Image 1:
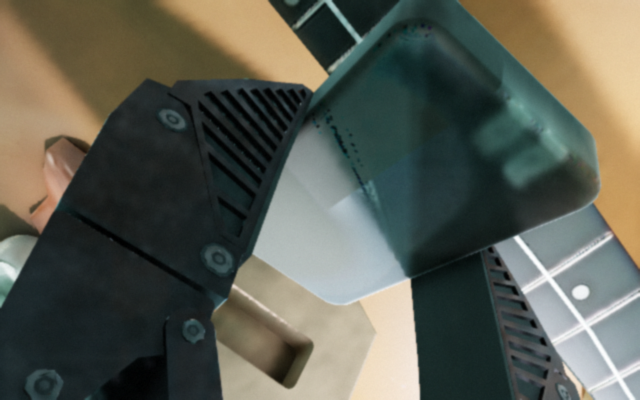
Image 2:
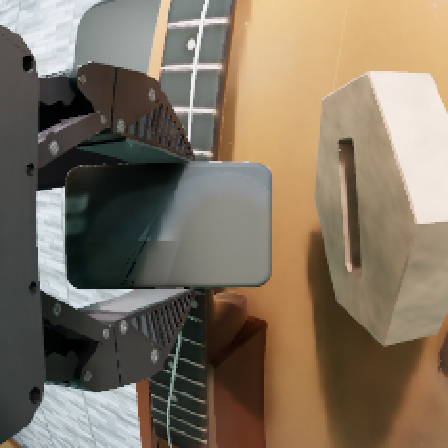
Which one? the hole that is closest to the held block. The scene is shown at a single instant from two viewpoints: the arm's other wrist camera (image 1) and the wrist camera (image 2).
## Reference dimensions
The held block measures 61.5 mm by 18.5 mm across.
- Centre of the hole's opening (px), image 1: (241, 322)
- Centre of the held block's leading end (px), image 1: (281, 250)
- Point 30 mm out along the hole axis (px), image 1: (266, 303)
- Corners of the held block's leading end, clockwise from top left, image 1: (230, 192), (342, 269), (330, 306), (209, 227)
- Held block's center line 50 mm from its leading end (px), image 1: (363, 195)
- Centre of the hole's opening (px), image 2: (349, 207)
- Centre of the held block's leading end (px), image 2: (270, 224)
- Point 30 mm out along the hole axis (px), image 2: (288, 213)
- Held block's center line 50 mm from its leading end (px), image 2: (171, 225)
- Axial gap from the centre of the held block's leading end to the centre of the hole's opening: 35.9 mm
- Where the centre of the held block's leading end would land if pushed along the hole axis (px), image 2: (338, 217)
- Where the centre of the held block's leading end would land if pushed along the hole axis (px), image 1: (250, 279)
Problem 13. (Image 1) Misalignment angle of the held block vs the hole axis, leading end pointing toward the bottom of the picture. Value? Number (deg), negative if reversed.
0
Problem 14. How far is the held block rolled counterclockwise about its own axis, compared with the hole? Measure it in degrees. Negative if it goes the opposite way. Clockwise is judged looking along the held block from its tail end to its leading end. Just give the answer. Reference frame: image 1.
7
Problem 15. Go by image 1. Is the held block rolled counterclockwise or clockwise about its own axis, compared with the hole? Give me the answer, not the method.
Counterclockwise
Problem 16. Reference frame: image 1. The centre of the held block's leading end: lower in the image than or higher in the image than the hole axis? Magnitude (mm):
Higher, 19.2 mm
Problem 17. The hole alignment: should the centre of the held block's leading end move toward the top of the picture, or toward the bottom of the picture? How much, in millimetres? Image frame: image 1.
Down, 19.2 mm
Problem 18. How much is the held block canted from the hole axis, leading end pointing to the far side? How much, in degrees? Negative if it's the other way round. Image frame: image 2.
-3
